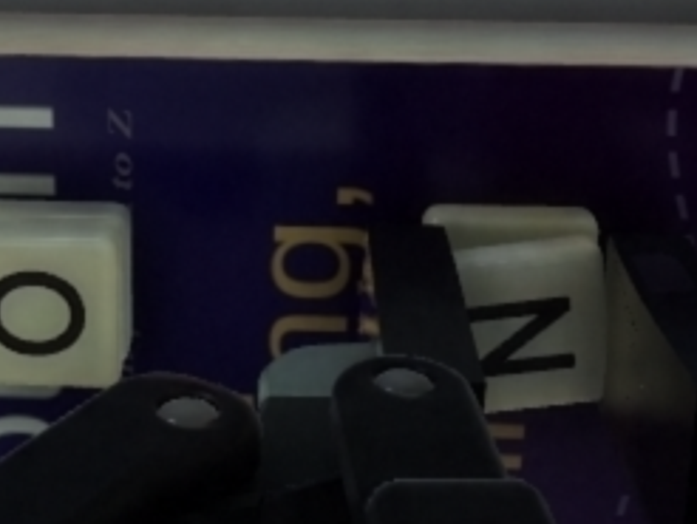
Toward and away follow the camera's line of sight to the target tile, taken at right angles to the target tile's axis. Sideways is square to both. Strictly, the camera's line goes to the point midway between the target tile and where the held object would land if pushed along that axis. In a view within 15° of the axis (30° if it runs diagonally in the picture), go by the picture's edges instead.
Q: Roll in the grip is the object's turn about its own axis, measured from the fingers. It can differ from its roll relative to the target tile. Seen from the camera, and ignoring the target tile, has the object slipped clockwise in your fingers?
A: No
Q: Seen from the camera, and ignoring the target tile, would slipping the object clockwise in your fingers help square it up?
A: Yes
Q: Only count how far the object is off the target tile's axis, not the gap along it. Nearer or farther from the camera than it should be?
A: farther
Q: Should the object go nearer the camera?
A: Yes
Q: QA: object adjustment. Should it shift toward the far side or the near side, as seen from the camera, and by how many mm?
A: Near side, 2.4 mm
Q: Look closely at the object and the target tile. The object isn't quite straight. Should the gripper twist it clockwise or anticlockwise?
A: clockwise
